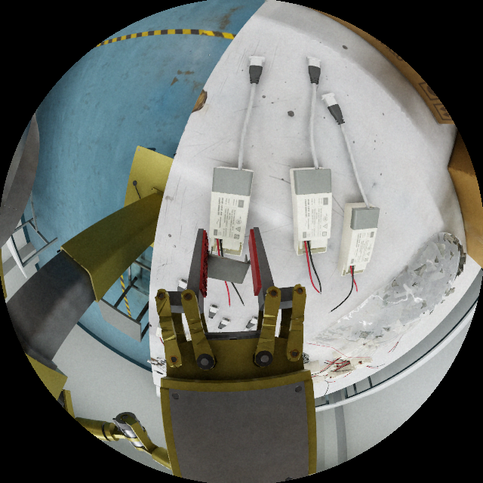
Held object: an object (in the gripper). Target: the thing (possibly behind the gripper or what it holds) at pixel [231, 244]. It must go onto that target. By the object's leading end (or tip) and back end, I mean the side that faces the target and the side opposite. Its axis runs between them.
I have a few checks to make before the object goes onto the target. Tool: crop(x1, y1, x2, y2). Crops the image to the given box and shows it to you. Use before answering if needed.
crop(190, 200, 290, 300)
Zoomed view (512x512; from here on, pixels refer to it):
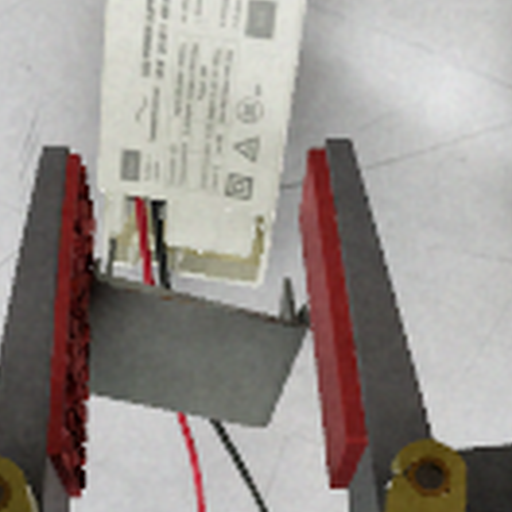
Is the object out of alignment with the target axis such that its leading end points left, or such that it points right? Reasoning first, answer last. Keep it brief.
Leading end at (187, 304)
10 mm back along its center line: (188, 333)
If it were straight, that would be at (178, 334)
The difference has a component of 8.5 px right
At about 5.38 px/mm, that's 8.5 / 5.38 = 1.6 mm
Its back end leans asin(1.6 / 10) = 9° that way, so its leading end points left
Answer: Left
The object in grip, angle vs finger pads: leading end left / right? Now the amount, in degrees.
0 deg
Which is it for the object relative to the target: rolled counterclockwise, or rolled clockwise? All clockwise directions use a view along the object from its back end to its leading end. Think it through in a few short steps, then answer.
Across its leading end, its midline runs from (98, 284) to (274, 323)
Matched to the target, that would run from (96, 299) to (277, 309)
So it's rolled about 11° clockwise
Answer: Clockwise
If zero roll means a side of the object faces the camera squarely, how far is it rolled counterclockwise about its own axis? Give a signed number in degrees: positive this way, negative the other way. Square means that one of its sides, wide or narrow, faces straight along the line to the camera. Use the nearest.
-15
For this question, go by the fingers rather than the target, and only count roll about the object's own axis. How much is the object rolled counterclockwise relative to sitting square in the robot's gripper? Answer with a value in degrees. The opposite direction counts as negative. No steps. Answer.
-17
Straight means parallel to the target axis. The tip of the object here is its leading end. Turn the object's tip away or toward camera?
toward
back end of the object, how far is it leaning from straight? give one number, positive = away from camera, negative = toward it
-4°
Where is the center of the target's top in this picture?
(210, 228)
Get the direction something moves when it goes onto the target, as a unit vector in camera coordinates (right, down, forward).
[0.09, -0.47, 0.88]
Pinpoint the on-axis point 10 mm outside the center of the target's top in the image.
(203, 250)
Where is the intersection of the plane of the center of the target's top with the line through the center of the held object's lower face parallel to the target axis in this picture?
(210, 228)
